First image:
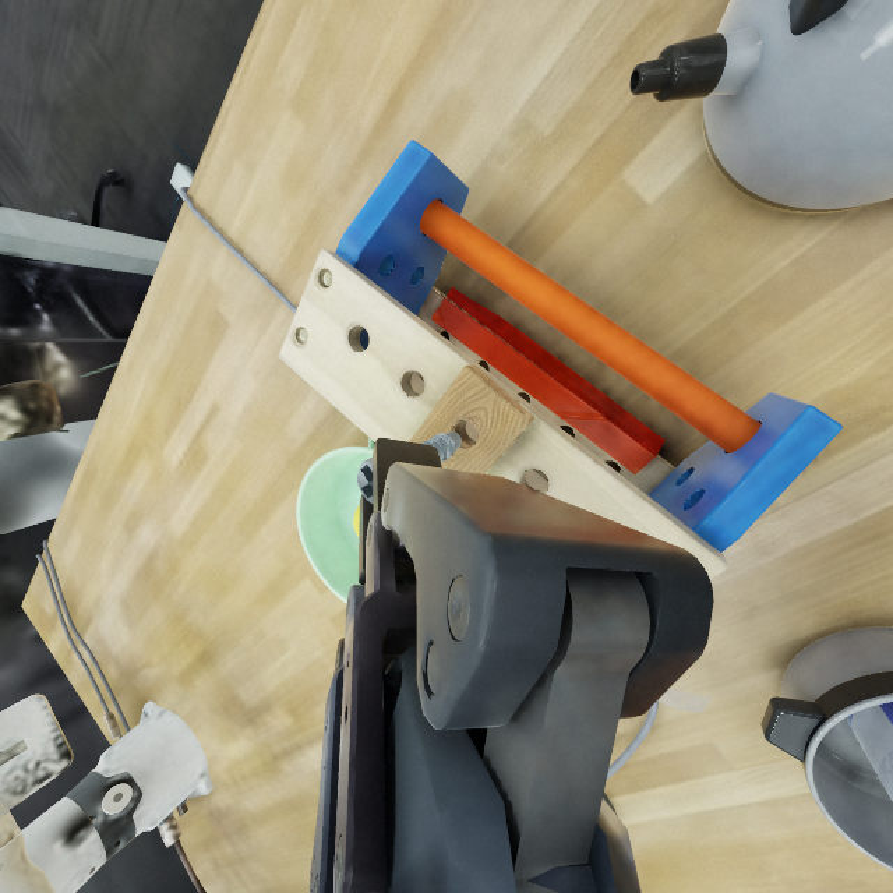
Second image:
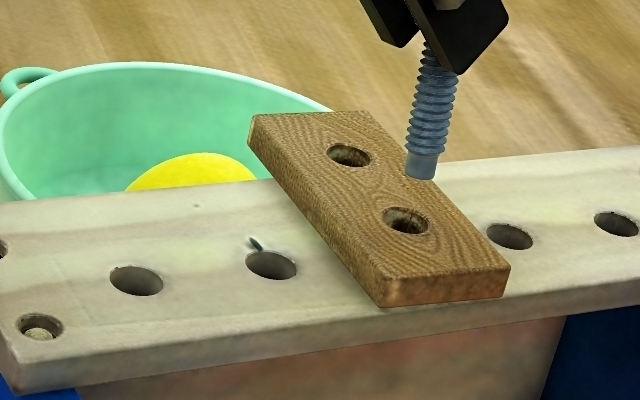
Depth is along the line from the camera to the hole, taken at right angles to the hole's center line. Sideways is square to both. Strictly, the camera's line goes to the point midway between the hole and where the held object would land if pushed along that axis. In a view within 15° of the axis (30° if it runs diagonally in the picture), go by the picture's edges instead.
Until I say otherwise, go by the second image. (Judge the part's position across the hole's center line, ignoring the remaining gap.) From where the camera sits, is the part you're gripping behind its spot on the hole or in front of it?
In front

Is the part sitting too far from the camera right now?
No

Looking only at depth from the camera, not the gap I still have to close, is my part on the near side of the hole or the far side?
It's on the near side.

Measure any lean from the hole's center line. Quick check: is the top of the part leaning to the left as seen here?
Yes.

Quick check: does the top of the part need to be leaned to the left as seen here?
No.

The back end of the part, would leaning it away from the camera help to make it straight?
No
